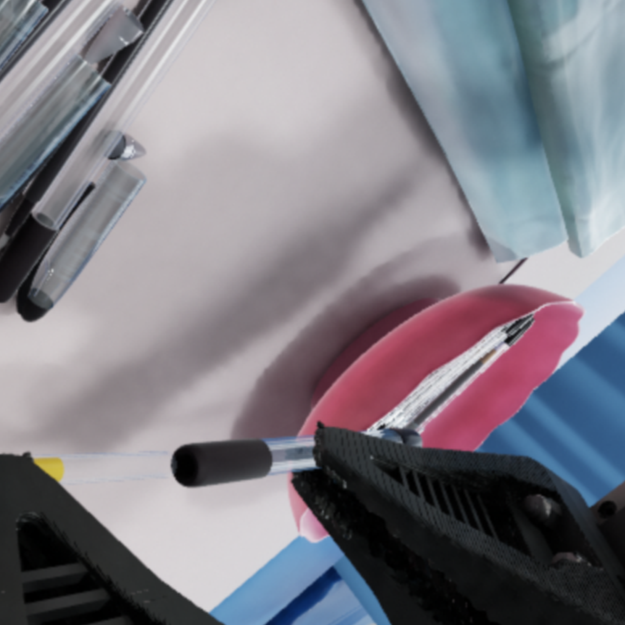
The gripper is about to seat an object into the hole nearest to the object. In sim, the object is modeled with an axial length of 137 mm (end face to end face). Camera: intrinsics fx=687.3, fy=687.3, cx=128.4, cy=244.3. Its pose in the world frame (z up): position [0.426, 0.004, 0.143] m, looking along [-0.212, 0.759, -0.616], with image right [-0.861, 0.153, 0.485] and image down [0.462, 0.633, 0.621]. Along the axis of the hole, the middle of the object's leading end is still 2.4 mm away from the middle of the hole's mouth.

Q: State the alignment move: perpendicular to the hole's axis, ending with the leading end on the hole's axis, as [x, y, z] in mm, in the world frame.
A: [-1.4, -1.4, 2.2]
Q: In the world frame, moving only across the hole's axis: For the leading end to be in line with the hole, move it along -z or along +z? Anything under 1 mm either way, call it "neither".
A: +z
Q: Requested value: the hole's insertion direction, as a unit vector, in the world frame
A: [-0.69, 0.73, 0.05]
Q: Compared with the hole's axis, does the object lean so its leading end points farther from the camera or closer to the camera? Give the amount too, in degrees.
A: 0 deg
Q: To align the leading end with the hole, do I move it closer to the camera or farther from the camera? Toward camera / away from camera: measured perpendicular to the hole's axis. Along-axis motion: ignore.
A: closer
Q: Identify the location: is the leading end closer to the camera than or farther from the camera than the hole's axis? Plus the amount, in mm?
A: farther, 2.9 mm
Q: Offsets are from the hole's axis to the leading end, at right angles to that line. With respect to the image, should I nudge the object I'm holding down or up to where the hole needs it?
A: down
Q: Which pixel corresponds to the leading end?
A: [167, 464]
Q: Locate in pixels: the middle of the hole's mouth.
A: [184, 466]
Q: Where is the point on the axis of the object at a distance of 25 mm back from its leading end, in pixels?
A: [80, 468]
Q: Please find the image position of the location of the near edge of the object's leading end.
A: [176, 463]
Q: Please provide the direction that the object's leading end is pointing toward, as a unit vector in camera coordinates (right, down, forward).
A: [0.73, 0.18, 0.66]
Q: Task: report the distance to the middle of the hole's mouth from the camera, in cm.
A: 16.0 cm
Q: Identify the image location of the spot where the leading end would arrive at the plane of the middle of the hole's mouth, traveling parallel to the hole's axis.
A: [174, 463]
